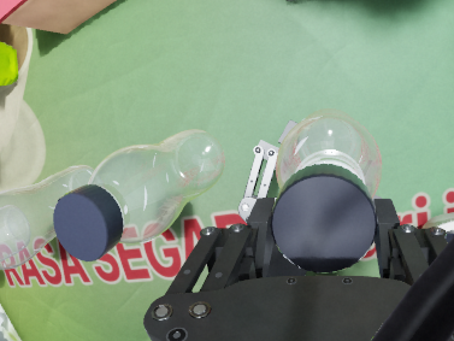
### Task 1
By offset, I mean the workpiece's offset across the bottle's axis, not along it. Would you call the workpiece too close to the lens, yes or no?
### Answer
No
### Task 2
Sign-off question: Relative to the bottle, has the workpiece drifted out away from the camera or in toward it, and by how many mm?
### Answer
Out away from the camera, 1.8 mm
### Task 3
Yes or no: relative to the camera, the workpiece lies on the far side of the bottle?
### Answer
Yes
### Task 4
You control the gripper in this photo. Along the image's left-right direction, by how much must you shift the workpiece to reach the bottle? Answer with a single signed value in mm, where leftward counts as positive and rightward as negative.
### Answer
-1.8 mm
